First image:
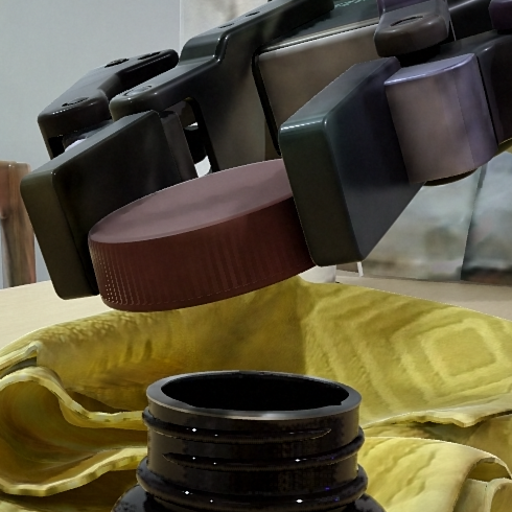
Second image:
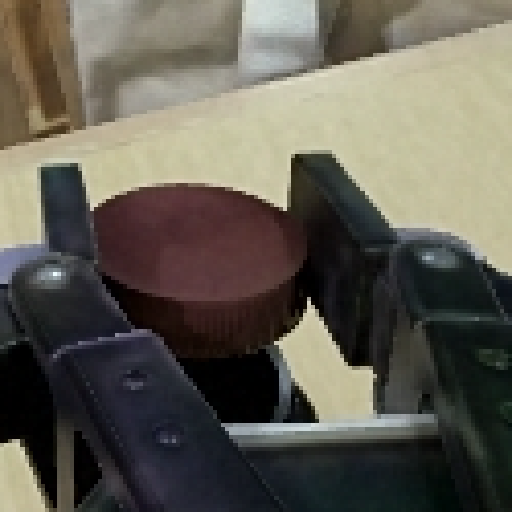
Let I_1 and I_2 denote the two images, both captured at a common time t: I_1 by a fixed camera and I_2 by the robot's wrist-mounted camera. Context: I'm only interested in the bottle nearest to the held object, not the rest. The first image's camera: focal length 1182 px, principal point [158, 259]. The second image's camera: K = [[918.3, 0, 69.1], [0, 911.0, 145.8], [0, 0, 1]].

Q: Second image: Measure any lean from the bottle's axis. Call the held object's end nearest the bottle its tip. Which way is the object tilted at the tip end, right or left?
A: Left
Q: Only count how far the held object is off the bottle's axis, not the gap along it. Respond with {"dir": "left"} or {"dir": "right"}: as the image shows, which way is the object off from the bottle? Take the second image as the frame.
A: {"dir": "right"}
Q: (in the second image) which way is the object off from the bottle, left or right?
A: right
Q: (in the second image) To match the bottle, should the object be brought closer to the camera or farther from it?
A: Closer
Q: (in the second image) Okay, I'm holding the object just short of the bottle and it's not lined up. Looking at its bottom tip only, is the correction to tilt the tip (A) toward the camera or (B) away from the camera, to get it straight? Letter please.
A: B
